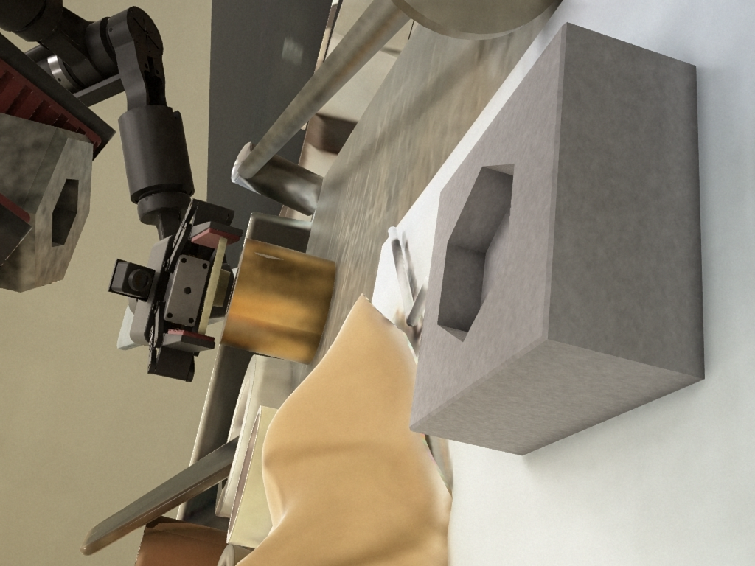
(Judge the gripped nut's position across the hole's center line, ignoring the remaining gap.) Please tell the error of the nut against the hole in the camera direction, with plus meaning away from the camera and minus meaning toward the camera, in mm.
+6.9 mm

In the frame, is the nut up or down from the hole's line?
It's down from the line in the frame.

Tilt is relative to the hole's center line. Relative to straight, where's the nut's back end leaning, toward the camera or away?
It's leaning away from the camera.

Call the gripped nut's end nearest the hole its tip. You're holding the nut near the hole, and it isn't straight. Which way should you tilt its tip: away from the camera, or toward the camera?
away

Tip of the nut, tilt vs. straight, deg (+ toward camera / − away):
6.0°
